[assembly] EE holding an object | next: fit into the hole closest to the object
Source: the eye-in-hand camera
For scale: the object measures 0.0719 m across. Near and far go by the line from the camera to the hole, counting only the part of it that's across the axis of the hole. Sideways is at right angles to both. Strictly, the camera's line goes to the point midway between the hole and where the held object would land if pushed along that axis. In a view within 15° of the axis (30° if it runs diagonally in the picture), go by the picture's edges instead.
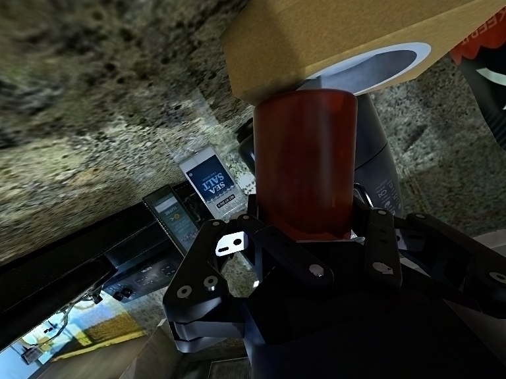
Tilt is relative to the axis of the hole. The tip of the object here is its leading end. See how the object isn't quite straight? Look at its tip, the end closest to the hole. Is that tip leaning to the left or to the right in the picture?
Right
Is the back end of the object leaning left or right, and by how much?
Left, 9.3°
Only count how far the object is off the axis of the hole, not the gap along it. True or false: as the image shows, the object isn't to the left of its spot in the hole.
False
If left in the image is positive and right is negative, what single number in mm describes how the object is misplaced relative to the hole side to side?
+29 mm
